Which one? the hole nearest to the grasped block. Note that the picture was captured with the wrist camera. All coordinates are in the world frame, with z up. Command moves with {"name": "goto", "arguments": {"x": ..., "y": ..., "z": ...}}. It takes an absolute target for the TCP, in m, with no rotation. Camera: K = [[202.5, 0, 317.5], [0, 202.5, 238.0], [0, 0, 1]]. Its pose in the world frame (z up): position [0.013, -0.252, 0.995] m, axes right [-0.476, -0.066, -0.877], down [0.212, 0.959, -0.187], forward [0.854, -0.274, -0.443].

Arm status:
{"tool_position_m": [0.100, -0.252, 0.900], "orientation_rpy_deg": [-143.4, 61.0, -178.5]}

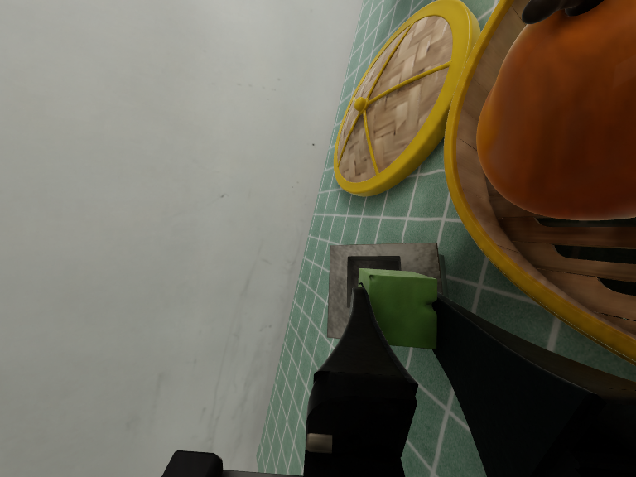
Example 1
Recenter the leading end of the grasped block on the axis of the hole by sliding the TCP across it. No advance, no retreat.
{"name": "goto", "arguments": {"x": 0.105, "y": -0.261, "z": 0.905}}
